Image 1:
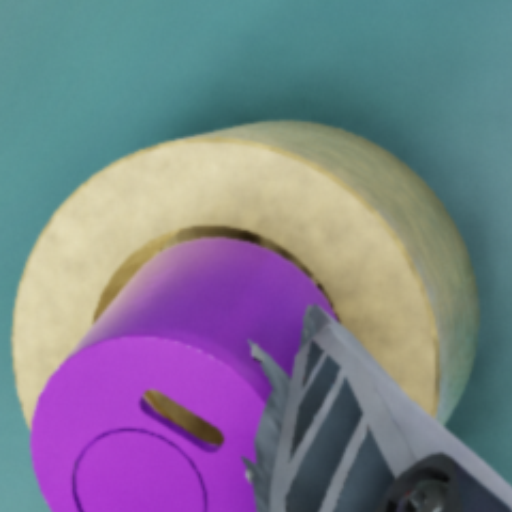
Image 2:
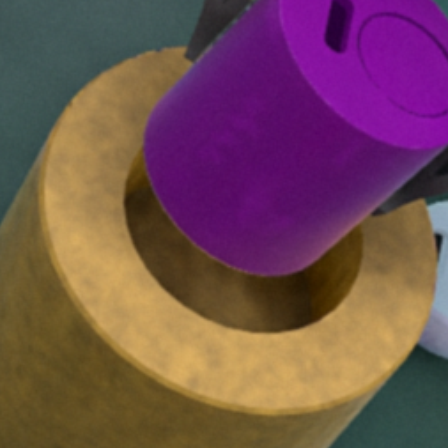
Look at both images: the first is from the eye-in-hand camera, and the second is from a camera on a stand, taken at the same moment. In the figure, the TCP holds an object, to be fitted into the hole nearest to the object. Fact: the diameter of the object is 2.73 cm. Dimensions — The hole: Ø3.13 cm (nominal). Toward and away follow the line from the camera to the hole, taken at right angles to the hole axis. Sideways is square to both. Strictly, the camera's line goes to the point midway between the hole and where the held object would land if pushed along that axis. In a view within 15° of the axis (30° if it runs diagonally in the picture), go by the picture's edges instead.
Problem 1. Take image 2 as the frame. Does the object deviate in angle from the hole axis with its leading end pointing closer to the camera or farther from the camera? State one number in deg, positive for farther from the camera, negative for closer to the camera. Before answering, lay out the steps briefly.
If it were straight, the object would be seen about 37° from end-on
It's seen about 47° from end-on
Its back end leans 47 - 37 = 10° farther from the camera, so its leading end points closer to the camera
Answer: -10
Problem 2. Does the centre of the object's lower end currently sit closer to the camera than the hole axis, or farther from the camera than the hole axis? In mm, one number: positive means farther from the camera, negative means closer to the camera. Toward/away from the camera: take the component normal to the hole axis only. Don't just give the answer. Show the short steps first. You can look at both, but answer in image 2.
Image 2: leading end at [239, 178], hole at [245, 219]
Image 1: leading end at [228, 348], hole at [215, 356]
Let g be the gap along the axis, d the offset away from image 2's camera, and s the offset to the right in image 2
s ≈ -3.5 mm
In image 2 it looks 3.6 mm out along the axis: 0.6 g + 0.8 d + 0.01 s = 3.6
In image 1 it looks 0.1 mm across the axis (down is positive): 0.99 d + 0.12 s = 0.1
Solving: g = 5.4 mm, d = 0.5 mm
Answer: 0.5
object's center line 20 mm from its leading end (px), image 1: [182, 421]
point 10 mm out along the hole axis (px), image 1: [193, 371]
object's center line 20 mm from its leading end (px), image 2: [330, 92]
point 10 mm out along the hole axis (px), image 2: [274, 178]
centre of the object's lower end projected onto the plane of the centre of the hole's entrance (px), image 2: [223, 200]
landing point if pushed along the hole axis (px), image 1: [239, 340]
